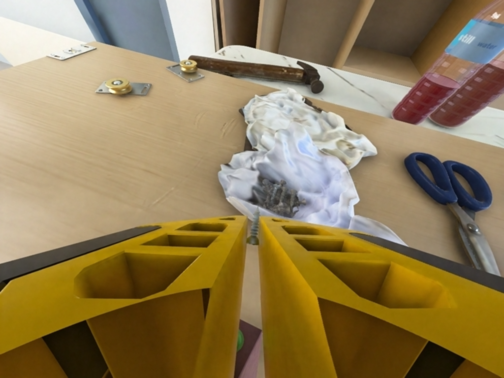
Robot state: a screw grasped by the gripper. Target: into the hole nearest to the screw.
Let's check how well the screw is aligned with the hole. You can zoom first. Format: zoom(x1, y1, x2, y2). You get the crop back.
zoom(130, 158, 350, 378)
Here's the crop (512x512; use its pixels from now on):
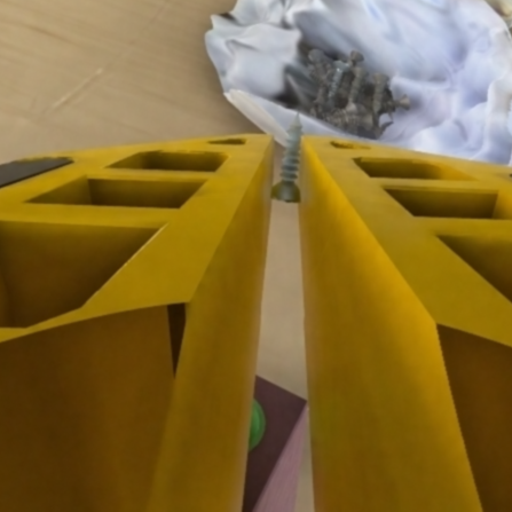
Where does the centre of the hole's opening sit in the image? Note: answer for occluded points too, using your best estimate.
(225, 418)
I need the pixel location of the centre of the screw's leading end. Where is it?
(285, 200)
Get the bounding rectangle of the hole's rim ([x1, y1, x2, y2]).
[190, 391, 259, 451]
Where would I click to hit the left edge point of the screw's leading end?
(265, 197)
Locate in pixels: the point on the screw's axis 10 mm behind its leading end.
(293, 146)
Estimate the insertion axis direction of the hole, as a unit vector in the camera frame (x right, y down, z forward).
[-0.15, 0.99, -0.08]
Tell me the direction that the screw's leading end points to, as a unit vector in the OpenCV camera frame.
[-0.15, 0.99, -0.08]
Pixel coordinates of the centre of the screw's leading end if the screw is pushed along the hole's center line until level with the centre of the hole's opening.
(258, 388)
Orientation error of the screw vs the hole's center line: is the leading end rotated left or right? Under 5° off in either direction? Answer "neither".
neither
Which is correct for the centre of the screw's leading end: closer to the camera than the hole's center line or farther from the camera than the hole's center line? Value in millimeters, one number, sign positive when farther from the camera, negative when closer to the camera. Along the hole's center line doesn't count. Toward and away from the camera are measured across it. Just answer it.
7.3
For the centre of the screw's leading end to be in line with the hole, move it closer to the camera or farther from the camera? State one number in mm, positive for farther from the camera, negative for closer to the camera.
-7.3
